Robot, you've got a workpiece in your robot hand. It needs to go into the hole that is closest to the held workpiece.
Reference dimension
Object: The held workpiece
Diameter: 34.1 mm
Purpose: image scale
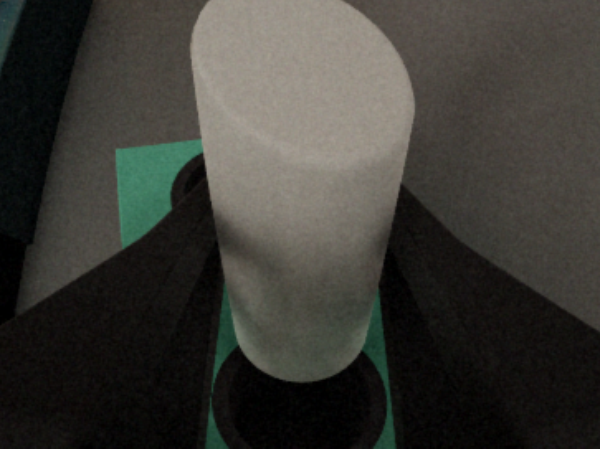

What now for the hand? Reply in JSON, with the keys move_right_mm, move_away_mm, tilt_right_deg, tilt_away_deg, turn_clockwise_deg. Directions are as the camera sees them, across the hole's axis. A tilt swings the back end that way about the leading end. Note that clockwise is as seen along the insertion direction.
{"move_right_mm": 3.6, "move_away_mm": -19.8, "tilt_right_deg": 4, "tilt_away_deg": -2, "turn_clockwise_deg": 0}
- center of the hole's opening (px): (300, 400)
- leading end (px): (301, 325)
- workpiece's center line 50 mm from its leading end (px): (303, 206)
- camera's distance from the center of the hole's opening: 14.2 cm
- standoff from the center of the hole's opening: 0.003 m
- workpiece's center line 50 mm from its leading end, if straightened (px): (319, 216)
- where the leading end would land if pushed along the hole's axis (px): (300, 330)
